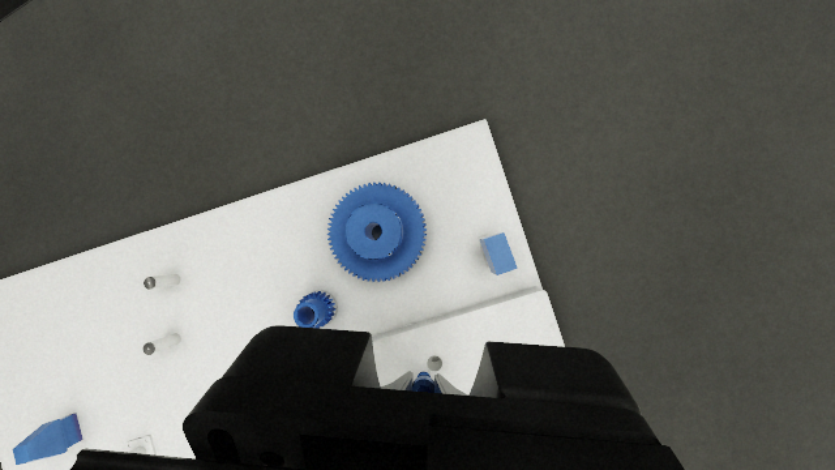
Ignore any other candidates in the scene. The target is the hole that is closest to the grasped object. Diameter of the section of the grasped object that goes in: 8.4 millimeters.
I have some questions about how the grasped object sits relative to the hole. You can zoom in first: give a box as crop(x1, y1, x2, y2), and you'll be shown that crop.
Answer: crop(330, 290, 470, 430)
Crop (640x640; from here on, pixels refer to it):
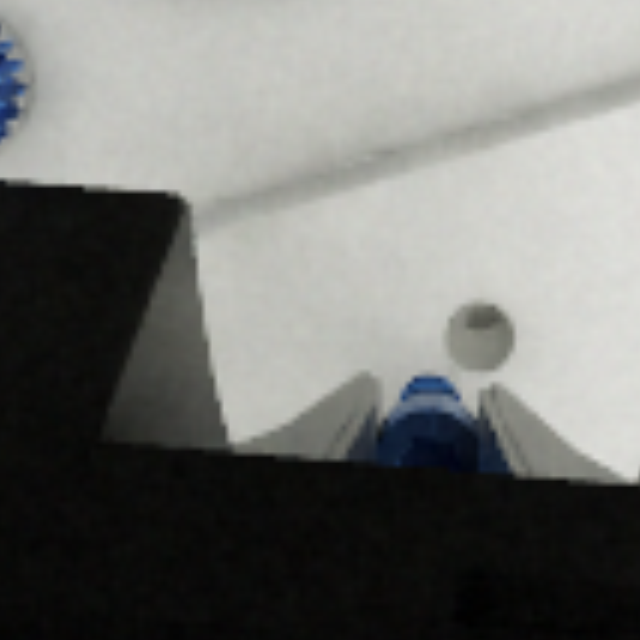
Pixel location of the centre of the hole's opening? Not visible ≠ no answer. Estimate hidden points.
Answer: (479, 337)
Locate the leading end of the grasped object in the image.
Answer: (430, 407)
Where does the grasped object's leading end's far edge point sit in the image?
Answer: (428, 443)
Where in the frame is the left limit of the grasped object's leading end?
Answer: (397, 405)
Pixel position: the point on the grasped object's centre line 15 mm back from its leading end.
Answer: (427, 437)
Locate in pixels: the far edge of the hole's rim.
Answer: (478, 373)
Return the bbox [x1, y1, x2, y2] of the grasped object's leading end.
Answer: [397, 372, 462, 442]
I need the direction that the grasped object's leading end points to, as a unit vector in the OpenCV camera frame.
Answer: [0.04, 0.24, 0.97]
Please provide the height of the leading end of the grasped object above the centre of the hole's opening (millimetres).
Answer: 4.7
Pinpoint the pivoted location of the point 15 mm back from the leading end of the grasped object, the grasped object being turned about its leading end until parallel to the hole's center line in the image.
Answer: (425, 466)
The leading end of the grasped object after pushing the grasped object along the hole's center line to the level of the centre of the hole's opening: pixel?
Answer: (431, 391)
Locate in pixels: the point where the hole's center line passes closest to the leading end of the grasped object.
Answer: (479, 352)
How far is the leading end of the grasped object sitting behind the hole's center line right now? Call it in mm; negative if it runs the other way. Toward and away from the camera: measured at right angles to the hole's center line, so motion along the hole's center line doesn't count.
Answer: 7.2
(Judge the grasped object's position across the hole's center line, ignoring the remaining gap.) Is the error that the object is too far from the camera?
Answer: Yes
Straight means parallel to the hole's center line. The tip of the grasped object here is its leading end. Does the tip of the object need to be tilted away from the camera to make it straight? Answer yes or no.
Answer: no
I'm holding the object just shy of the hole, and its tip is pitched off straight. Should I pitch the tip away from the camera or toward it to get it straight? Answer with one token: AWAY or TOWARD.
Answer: TOWARD
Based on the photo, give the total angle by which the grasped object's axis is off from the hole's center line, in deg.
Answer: 12
